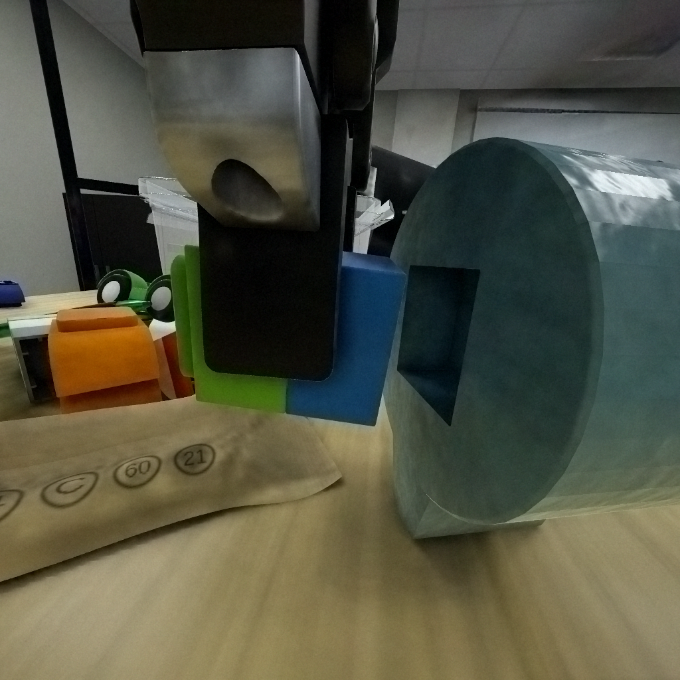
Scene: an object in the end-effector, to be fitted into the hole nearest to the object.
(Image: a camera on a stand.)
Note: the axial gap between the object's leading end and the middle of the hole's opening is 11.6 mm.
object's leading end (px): (383, 331)
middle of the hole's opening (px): (427, 333)
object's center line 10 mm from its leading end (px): (342, 325)
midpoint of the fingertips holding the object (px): (299, 342)
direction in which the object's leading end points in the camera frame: [0.99, 0.14, -0.01]
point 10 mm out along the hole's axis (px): (388, 332)
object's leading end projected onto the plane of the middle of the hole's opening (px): (428, 332)

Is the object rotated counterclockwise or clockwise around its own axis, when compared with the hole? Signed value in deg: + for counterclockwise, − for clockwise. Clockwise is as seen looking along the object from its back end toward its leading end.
-7

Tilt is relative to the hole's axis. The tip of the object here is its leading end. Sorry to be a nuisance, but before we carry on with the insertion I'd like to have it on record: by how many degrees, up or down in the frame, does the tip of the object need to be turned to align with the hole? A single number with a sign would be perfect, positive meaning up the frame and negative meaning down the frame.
+7°

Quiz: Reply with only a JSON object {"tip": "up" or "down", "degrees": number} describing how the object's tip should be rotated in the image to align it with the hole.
{"tip": "up", "degrees": 7}

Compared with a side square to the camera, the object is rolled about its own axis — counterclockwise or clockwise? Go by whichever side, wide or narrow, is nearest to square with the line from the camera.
clockwise

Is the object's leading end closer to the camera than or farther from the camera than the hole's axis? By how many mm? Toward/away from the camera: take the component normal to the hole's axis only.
0.6 mm closer

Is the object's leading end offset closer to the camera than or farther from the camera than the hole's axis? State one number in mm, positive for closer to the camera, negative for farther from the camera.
+0.6

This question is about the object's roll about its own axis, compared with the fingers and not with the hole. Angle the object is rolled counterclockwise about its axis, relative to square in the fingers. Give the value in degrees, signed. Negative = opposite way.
-6

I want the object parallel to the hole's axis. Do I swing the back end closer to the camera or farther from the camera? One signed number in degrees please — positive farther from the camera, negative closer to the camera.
-11

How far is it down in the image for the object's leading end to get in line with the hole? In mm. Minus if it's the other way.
+0.3

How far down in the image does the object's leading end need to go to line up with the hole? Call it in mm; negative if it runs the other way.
+0.3
